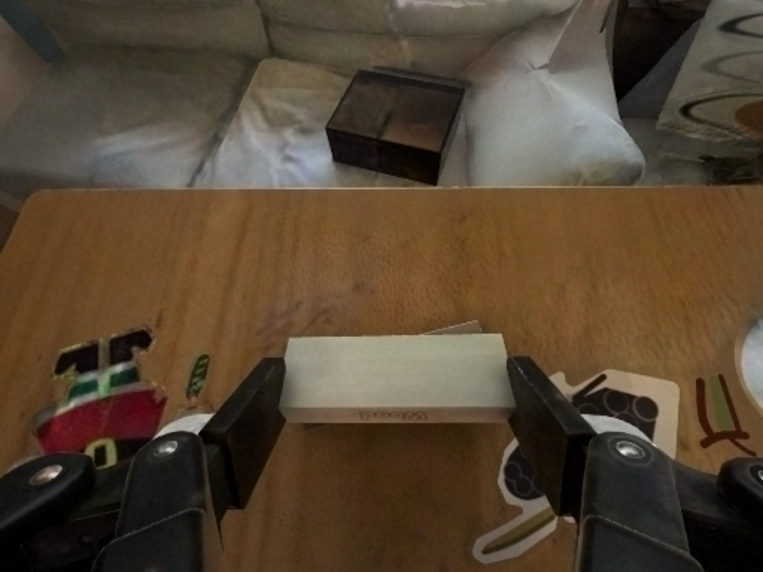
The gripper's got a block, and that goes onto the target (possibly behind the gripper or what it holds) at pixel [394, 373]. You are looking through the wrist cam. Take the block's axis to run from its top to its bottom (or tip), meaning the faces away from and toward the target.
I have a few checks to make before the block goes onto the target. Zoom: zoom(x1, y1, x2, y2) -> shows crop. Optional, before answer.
zoom(220, 192, 600, 572)
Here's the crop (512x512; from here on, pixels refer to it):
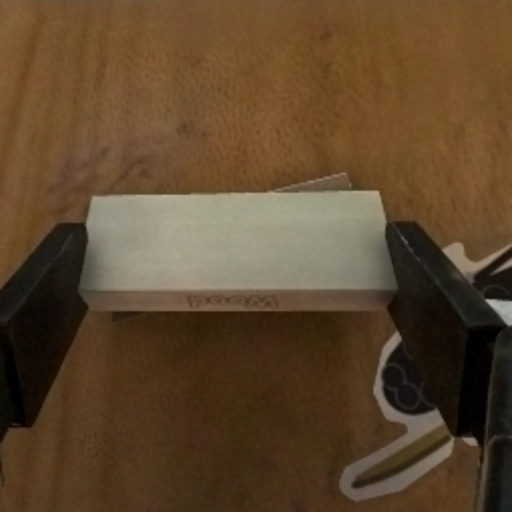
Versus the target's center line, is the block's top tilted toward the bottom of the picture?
No
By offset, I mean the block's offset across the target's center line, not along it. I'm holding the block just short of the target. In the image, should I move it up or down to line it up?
up
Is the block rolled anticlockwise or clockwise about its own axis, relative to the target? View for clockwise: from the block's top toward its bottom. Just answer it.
Clockwise
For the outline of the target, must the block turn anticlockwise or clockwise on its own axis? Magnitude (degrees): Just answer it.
Anticlockwise, 13.5°
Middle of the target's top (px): [234, 244]
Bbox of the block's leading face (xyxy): [87, 217, 388, 311]
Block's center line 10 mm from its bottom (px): [233, 246]
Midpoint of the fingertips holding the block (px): [233, 241]
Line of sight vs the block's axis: 22.6°
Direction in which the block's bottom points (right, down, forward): [0.06, 0.64, 0.77]
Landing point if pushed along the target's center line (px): [235, 263]
